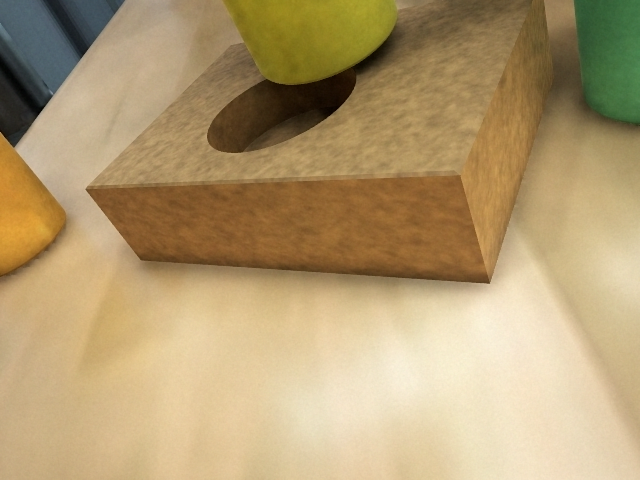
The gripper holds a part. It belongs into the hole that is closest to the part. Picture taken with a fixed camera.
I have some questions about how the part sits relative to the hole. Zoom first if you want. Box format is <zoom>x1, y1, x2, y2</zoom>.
<zoom>170, 0, 550, 380</zoom>
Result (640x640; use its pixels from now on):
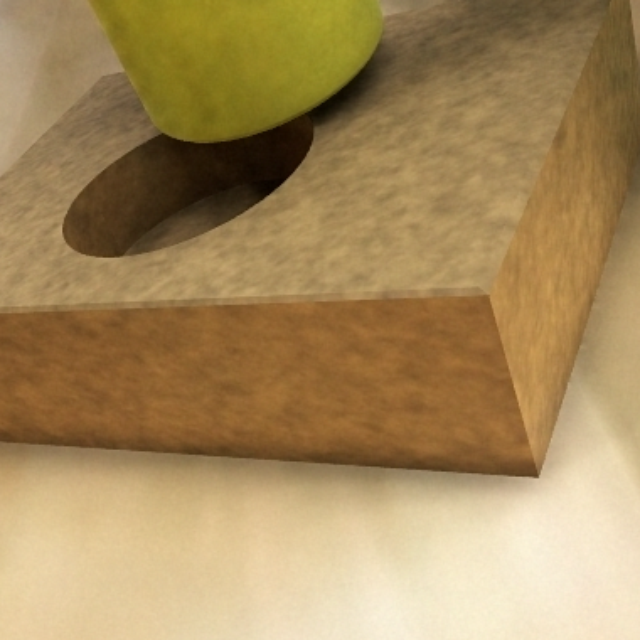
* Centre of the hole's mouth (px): (184, 175)
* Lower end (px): (264, 66)
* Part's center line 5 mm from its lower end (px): (251, 37)
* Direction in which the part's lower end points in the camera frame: [0.37, 0.62, 0.69]
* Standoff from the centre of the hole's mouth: 4.9 mm
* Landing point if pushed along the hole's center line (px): (275, 95)

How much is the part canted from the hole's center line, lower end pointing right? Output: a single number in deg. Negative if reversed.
+2

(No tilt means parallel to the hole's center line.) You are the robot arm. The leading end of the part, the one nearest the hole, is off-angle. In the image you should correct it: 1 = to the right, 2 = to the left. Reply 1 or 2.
2

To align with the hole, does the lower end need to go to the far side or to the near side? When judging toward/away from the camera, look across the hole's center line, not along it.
Near side

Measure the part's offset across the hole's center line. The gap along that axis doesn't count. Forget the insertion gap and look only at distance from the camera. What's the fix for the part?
Move it toward the camera.

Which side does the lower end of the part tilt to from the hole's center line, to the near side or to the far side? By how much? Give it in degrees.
Far side, 7 degrees

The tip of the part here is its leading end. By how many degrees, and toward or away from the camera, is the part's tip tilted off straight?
7 degrees, away from the camera.
